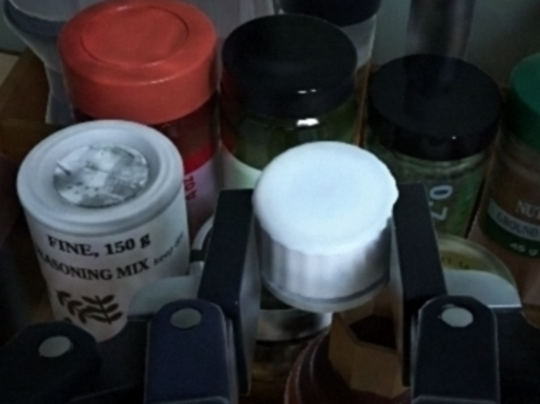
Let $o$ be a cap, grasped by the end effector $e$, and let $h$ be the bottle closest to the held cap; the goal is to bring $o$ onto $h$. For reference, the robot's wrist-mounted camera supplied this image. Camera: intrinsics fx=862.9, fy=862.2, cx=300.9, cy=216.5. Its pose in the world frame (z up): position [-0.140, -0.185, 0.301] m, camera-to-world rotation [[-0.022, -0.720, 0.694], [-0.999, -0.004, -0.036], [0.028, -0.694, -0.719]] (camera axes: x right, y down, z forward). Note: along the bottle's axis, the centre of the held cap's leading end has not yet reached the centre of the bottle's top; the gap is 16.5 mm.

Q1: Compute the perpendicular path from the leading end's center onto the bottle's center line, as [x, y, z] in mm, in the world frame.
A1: [-2.0, -14.3, 0.0]
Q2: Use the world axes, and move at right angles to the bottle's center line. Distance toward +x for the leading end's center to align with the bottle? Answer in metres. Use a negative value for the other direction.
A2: -0.0020
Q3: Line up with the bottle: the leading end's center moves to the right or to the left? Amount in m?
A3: Right, 0.0145 m
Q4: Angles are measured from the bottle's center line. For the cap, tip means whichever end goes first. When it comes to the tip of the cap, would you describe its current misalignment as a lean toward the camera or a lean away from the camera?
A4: Away
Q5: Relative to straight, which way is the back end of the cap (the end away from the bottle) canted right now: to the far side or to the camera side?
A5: Camera side
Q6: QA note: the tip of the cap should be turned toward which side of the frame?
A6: Left
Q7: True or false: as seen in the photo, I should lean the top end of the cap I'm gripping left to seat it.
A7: False
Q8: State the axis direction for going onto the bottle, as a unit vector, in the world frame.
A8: [0.00, 0.00, -1.00]
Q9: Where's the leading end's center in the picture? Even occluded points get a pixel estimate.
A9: (326, 251)
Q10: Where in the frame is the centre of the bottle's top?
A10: (388, 308)
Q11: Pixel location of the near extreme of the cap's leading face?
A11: (317, 313)
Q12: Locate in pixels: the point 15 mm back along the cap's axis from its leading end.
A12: (324, 205)
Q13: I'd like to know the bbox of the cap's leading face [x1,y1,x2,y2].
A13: [253, 195, 398, 313]
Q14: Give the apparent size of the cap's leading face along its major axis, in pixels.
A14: 145 px
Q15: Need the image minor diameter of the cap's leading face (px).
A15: 118 px
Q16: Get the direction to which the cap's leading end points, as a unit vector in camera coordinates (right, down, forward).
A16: [0.04, 0.61, 0.79]
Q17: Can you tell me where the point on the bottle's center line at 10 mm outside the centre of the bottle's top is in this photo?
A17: (392, 279)
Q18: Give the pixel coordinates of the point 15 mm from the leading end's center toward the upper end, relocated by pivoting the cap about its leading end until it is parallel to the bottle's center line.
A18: (329, 199)
